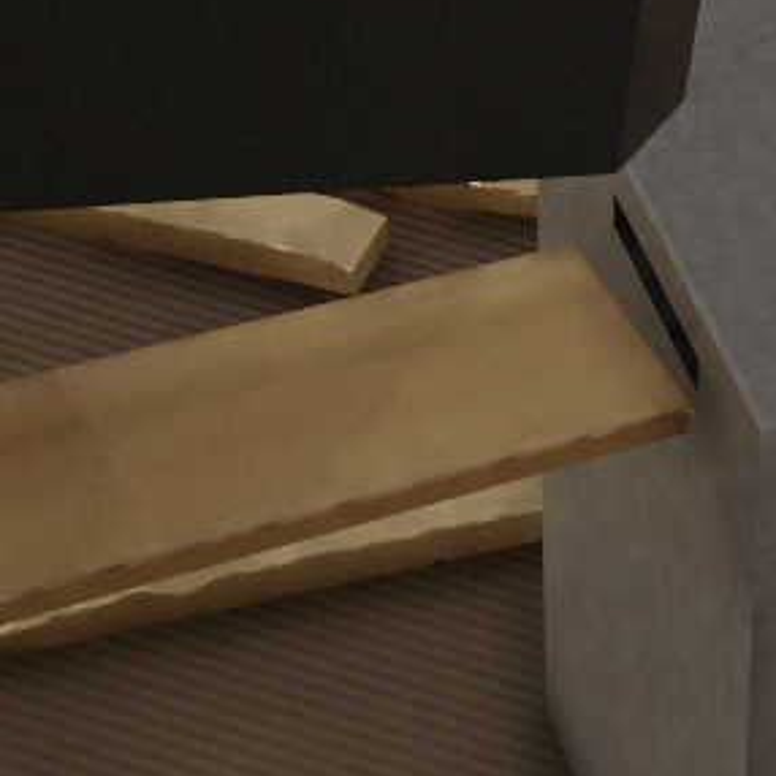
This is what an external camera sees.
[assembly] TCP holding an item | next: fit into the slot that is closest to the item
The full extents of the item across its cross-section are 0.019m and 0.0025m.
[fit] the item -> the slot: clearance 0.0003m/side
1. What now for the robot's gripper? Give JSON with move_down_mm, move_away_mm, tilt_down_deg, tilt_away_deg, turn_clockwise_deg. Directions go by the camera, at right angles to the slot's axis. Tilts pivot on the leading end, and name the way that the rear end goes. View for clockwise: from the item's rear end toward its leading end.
{"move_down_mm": -2.8, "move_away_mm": 2.5, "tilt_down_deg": -3, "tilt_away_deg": 10, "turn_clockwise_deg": -3}

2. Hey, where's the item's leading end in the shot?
(628, 336)

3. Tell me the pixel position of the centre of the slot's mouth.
(655, 290)

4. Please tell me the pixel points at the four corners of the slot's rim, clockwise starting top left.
(613, 192), (699, 359), (698, 393), (613, 225)

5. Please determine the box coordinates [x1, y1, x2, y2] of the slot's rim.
[613, 192, 699, 393]

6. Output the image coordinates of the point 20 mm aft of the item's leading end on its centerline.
(364, 405)

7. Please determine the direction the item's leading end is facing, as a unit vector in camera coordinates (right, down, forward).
[0.83, -0.24, 0.51]

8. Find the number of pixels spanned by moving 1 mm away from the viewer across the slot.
3.4

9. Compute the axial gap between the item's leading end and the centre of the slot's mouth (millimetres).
3.1

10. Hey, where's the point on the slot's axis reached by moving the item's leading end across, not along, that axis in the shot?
(612, 298)

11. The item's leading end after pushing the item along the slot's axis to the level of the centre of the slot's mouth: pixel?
(671, 327)

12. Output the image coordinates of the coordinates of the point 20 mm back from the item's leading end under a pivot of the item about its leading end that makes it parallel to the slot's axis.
(348, 392)
